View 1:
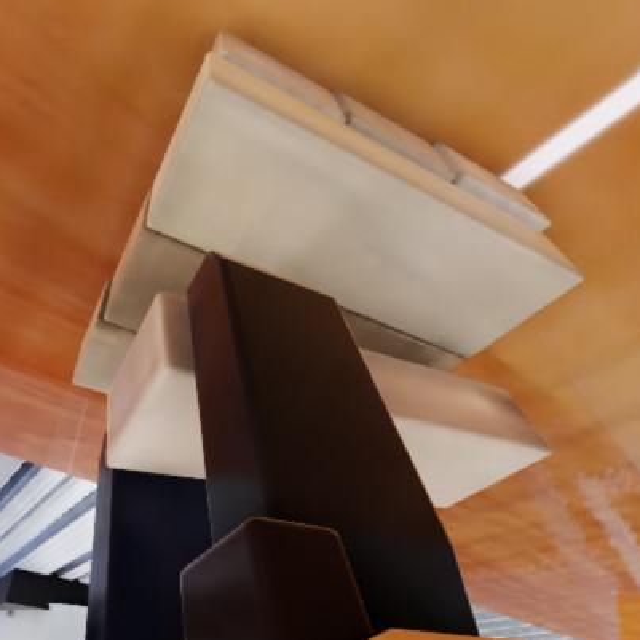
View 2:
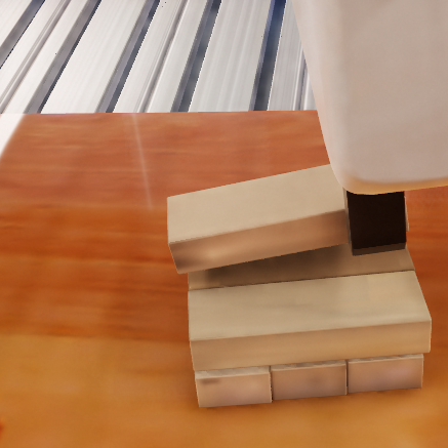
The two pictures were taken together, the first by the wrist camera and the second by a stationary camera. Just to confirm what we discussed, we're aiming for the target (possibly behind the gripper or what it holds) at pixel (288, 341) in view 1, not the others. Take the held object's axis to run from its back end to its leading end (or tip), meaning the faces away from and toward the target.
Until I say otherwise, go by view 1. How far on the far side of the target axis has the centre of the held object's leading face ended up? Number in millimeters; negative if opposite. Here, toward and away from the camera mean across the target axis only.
-0.4

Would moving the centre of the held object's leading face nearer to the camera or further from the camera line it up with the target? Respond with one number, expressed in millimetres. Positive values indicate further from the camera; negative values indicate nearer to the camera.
+0.4

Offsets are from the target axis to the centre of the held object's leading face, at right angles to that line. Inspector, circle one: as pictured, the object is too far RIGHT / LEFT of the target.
Right

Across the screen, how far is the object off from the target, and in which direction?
4.1 mm to the right
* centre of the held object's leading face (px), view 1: (319, 389)
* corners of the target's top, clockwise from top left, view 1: (141, 226), (469, 359), (385, 417), (100, 322)
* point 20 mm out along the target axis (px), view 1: (302, 420)
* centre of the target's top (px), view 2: (296, 256)
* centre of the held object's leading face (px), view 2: (287, 230)
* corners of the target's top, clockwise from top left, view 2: (185, 244), (400, 224), (416, 269), (187, 290)
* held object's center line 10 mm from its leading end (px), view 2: (282, 207)
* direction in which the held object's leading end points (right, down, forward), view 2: [0.27, 0.76, 0.59]
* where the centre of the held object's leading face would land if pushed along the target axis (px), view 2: (289, 263)
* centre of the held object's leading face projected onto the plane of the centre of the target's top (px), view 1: (308, 336)
